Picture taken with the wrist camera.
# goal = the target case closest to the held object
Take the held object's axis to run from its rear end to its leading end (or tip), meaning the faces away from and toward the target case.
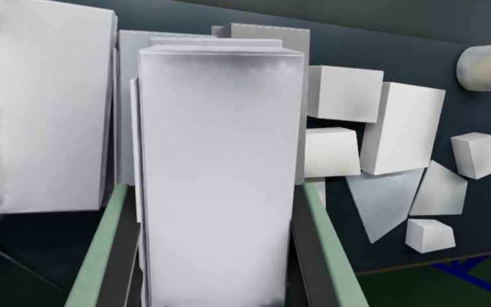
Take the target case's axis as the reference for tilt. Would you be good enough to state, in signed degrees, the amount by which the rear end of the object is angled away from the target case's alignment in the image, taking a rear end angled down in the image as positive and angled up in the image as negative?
+9°
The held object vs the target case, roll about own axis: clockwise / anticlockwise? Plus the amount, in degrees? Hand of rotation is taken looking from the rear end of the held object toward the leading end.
Anticlockwise, 1°
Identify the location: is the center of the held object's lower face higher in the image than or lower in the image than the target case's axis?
Lower
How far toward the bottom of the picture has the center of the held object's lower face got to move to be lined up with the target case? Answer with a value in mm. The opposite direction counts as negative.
-11.6
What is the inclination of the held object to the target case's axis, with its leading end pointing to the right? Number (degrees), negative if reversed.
14
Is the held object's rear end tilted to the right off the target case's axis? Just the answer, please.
No
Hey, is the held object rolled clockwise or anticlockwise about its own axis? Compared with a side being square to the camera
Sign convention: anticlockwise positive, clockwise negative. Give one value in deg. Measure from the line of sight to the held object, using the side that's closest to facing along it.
-3
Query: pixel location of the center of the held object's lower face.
(214, 165)
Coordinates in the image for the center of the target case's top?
(167, 128)
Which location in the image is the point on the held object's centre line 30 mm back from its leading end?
(215, 204)
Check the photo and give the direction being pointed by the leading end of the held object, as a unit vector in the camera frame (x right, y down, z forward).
[-0.05, -0.22, 0.97]
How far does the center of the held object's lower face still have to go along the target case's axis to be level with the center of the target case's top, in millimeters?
Unclear from nearly end-on: probably 23 to 40 mm. A look from the side would help.
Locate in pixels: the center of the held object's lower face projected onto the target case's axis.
(176, 141)
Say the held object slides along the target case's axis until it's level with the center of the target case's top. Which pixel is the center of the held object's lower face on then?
(198, 148)
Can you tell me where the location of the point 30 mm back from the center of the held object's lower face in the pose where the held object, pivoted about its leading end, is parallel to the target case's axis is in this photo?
(237, 190)
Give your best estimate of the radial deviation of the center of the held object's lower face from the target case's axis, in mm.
20.4 mm
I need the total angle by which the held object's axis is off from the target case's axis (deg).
17°
